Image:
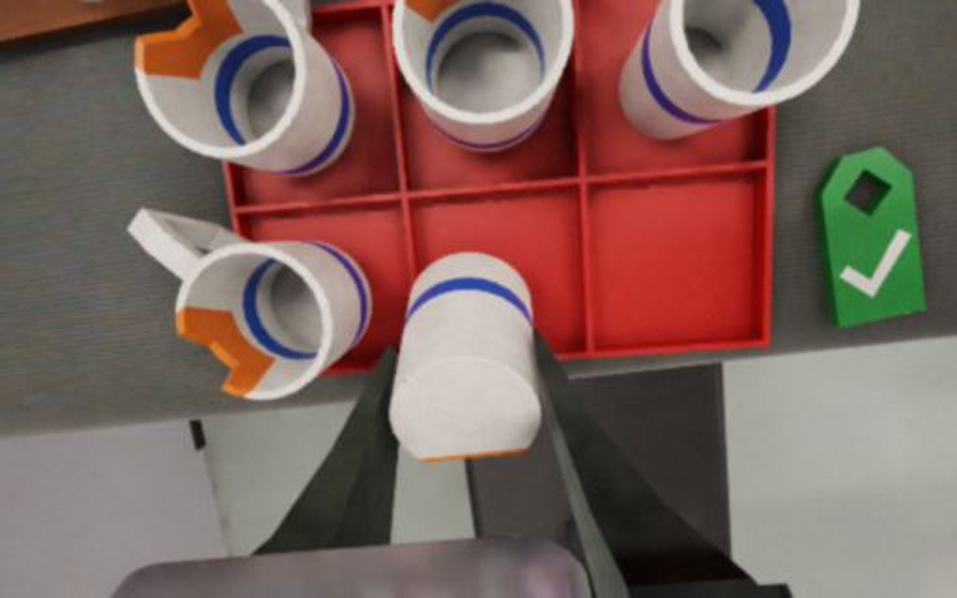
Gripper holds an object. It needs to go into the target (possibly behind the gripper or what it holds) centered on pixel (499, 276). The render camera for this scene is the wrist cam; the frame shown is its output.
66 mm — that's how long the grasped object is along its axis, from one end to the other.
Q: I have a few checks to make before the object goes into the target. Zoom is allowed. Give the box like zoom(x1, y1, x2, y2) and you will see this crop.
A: zoom(240, 110, 660, 530)
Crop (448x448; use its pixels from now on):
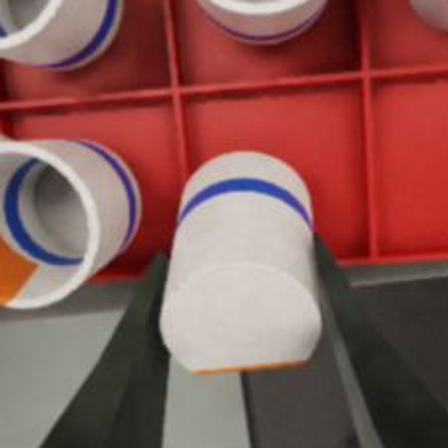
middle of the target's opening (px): [277, 177]
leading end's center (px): [245, 211]
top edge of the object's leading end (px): [245, 151]
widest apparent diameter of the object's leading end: 130 px
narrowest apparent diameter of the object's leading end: 113 px
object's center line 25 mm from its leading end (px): [244, 246]
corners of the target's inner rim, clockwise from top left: [178, 93], [363, 77], [371, 258], [197, 269]
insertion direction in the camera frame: [0.04, -0.16, 0.99]
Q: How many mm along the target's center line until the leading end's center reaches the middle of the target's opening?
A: Hard to tell when looking along the axis: probably 0 to 17 mm. A side view would settle it.
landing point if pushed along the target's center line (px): [247, 206]
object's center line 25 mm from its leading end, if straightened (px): [241, 224]
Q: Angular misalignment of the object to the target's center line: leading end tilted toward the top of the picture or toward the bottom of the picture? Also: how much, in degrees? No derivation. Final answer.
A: up, 18.7 degrees
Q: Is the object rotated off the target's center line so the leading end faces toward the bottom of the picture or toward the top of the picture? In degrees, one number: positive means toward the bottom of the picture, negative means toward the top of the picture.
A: -18.7
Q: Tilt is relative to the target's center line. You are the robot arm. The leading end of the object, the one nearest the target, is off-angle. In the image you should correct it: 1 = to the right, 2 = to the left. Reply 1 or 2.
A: 1
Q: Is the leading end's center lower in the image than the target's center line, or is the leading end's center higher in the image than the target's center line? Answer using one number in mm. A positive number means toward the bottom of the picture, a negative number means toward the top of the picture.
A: 12.7
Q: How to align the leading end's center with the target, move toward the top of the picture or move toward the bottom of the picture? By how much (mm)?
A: up, 12.7 mm
